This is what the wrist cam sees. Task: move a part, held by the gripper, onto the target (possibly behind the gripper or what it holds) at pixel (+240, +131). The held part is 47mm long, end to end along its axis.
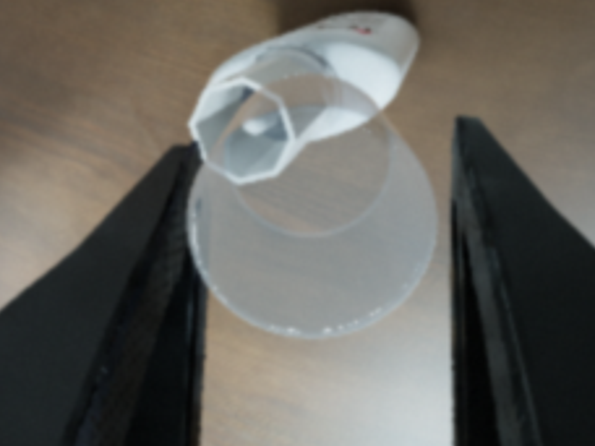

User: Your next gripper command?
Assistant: Tilt the part's back end 14° left and 6° toward the bottom of the picture, pivoting on its leading end. Move the part 22 mm left and 3 mm toward the bottom of the picture. Then slide it straight on.
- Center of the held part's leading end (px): (309, 157)
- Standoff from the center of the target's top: 26 mm
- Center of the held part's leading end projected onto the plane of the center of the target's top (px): (336, 124)
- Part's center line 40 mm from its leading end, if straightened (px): (237, 243)
